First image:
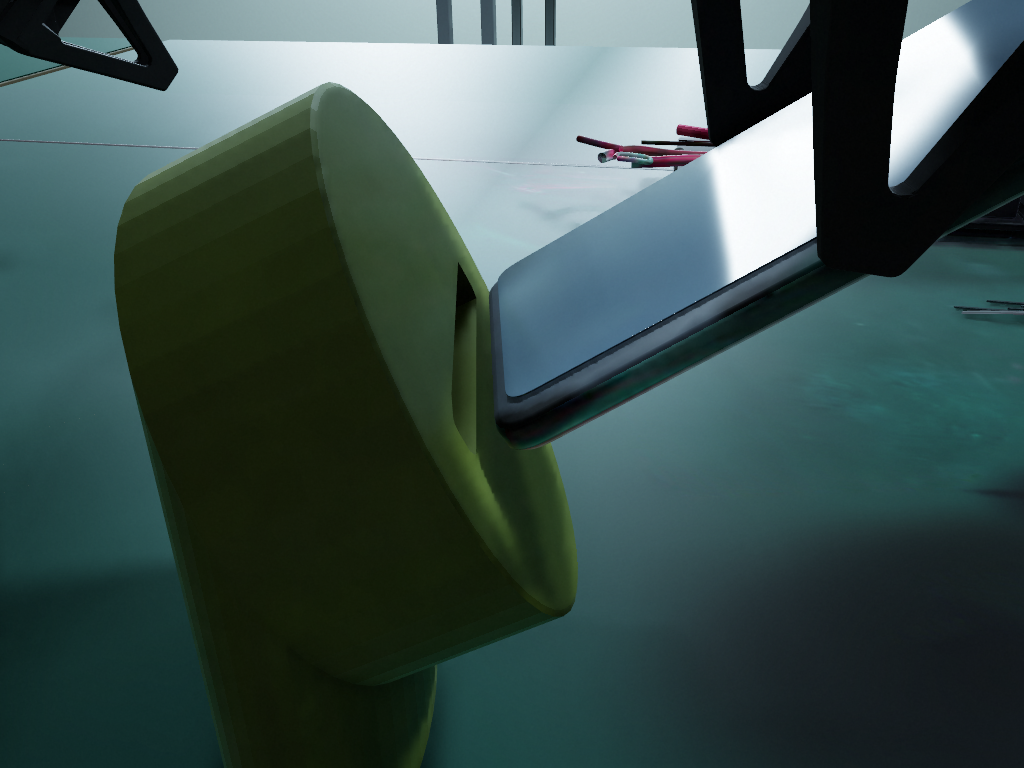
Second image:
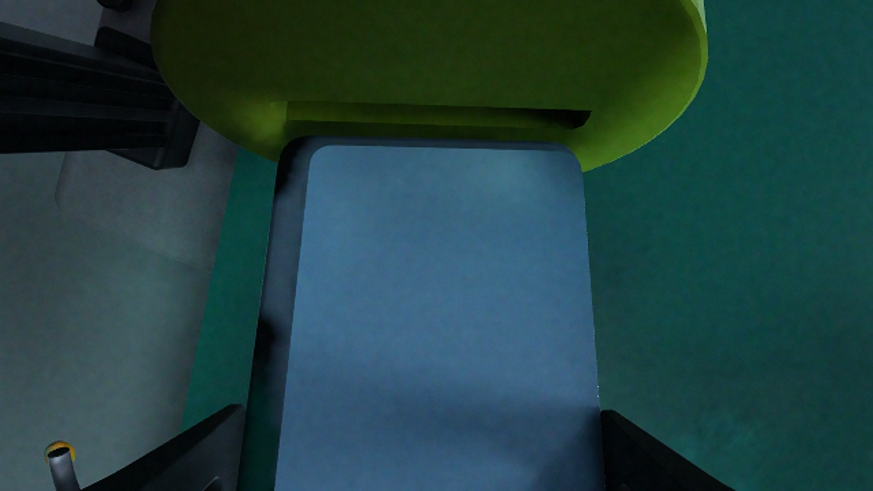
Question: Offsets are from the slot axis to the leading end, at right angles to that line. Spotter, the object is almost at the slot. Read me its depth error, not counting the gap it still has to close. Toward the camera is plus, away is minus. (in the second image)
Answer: -7 mm
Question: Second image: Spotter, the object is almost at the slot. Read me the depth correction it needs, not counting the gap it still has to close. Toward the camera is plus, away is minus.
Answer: +7 mm
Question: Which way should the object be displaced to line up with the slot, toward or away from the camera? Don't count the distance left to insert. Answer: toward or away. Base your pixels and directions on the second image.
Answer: toward
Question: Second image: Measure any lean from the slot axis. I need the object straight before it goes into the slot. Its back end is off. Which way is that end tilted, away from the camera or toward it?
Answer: Toward the camera.
